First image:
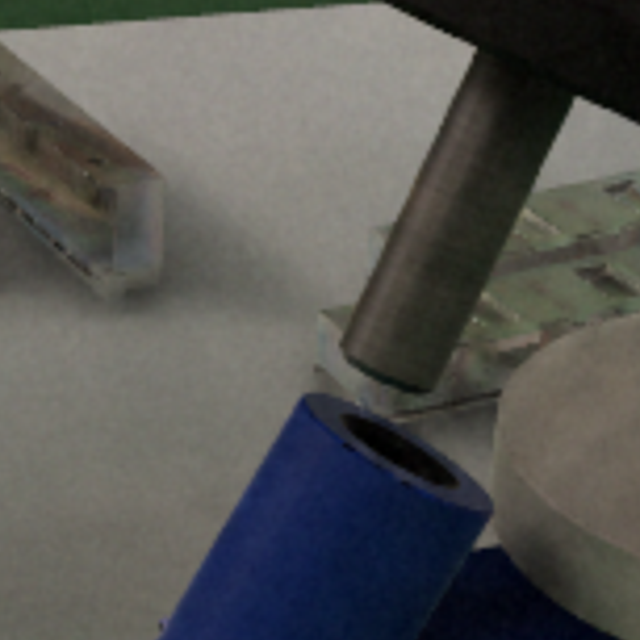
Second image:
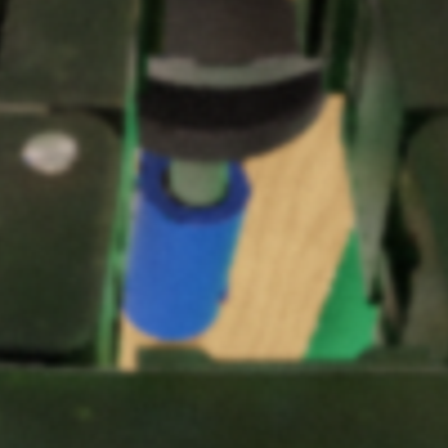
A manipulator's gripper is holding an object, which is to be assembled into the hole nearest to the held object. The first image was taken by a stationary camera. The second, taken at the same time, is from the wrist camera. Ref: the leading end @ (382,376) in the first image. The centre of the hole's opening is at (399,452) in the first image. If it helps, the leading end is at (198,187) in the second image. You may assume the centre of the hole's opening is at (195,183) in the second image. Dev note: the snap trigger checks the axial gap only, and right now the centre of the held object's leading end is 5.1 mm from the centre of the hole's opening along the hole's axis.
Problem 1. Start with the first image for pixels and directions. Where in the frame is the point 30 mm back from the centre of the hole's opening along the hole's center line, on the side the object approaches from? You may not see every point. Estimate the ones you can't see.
(600,104)
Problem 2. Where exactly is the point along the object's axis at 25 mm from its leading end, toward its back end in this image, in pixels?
(529,66)
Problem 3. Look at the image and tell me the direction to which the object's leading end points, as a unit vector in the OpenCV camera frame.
[-0.42, 0.89, 0.18]
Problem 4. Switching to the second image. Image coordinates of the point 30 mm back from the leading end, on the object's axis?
(208,44)
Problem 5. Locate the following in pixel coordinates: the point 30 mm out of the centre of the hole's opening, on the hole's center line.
(226,43)
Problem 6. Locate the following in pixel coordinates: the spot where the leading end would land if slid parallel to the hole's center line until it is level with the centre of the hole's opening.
(193,209)
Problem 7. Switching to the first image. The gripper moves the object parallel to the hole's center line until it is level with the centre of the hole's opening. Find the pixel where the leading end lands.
(349,434)
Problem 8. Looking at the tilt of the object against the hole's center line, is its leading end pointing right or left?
Right
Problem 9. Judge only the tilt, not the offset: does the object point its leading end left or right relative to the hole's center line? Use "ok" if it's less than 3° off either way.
Right
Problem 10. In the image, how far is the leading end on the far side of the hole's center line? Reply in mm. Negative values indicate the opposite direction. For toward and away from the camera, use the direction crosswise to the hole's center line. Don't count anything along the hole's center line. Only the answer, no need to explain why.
-3.2
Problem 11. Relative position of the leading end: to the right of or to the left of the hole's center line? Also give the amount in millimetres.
Left, 3.9 mm
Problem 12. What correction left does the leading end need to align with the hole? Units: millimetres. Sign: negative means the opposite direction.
-3.9
